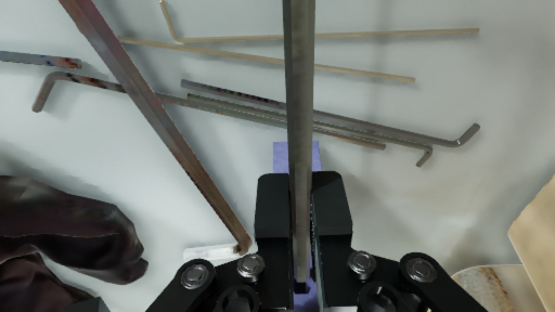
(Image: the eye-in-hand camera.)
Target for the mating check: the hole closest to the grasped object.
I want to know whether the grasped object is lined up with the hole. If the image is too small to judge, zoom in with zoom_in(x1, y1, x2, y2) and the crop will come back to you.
zoom_in(260, 200, 370, 310)
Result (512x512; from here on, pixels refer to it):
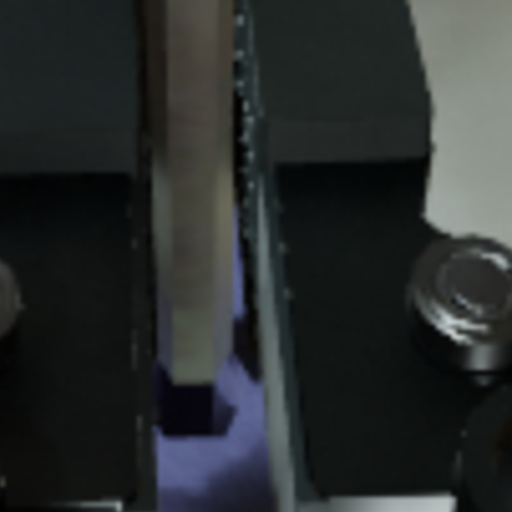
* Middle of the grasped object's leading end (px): (192, 354)
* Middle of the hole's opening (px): (192, 383)
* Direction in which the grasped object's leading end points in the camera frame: [0.05, 0.77, 0.63]
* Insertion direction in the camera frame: [0.03, 0.70, 0.72]
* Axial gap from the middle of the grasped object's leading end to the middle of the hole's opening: 4 mm
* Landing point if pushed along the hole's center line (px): (191, 382)
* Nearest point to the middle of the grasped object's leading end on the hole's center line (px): (193, 355)
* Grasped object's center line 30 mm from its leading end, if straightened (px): (203, 107)
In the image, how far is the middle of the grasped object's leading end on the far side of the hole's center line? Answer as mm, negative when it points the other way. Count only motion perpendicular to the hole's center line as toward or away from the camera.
0
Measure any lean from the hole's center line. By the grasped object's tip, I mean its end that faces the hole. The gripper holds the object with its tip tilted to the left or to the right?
The tip is tilted to the right.
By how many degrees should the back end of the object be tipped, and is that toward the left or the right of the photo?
1.7°, toward the right.
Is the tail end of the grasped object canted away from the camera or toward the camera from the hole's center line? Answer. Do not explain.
Away
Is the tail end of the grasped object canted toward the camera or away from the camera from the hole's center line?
Away
